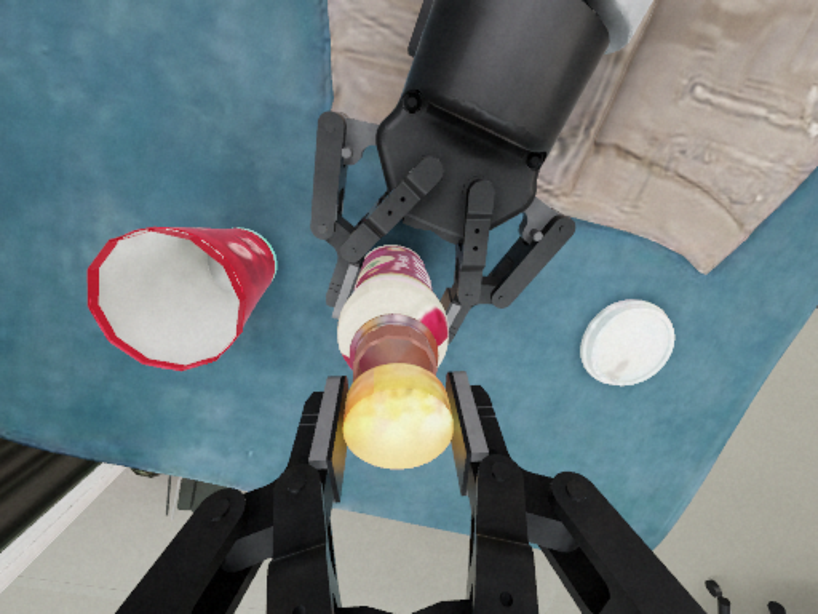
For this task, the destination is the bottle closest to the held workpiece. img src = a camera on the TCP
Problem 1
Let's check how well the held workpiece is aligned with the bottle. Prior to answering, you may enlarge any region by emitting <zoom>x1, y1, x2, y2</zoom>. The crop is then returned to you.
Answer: <zoom>250, 260, 470, 480</zoom>
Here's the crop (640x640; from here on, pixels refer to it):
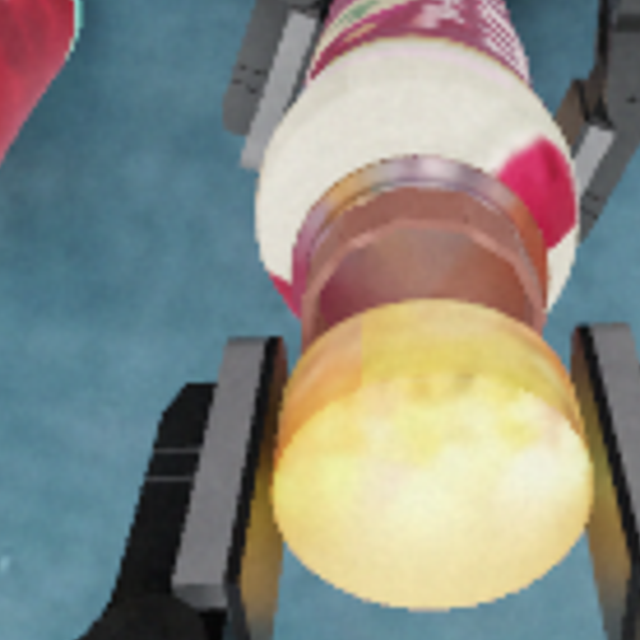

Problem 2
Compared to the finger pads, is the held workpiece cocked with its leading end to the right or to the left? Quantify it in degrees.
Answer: 0°

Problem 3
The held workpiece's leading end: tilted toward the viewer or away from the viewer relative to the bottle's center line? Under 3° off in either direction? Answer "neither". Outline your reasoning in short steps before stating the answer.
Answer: If it were straight, the held workpiece would be seen about 32° from end-on
It's seen about 41° from end-on
Its rear end leans 41 - 32 = 9° away from the viewer, so its leading end points toward the viewer
So: Toward

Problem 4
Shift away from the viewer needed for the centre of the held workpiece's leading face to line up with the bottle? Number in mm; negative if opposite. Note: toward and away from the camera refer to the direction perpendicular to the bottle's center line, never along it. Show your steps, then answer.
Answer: Leading end at (428, 412), bottle at (423, 332)
Gap along the axis ≈ 4.4 mm
Pushed straight on, it lands at (427, 394)
Its miss has a component of 62.0 px away from the viewer
Scale that way ≈ 6.6 px/mm
Offset = 62.0 / 6.6 = 9.4 mm
So: -9.4
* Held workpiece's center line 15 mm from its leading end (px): (430, 497)
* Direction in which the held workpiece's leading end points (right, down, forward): [-0.05, -0.43, 0.90]
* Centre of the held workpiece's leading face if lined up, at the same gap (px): (424, 349)
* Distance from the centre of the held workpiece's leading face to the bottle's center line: 9.4 mm
